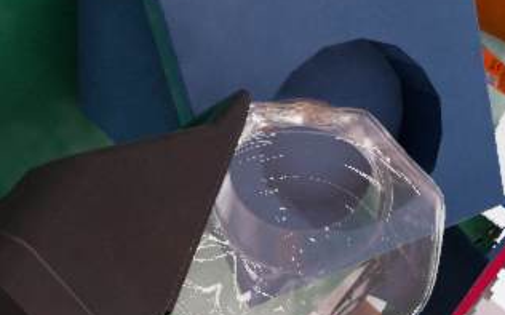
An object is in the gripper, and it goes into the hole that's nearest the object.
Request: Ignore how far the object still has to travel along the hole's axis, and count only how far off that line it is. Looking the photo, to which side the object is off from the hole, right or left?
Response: Left

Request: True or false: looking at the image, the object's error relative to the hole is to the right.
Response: False

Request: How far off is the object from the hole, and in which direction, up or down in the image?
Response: 4.2 mm down

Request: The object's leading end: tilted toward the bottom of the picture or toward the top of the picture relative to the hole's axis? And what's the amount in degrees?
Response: Up, 8°

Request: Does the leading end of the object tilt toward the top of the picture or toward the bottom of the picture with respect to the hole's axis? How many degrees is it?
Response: Up, 8°

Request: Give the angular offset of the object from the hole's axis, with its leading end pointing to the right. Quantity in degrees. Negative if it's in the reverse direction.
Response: 20

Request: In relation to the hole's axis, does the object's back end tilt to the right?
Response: No
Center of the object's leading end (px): (299, 168)
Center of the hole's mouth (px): (355, 138)
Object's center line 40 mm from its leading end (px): (295, 253)
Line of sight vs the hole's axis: 29°
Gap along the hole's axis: 8.5 mm
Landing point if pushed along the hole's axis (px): (290, 159)
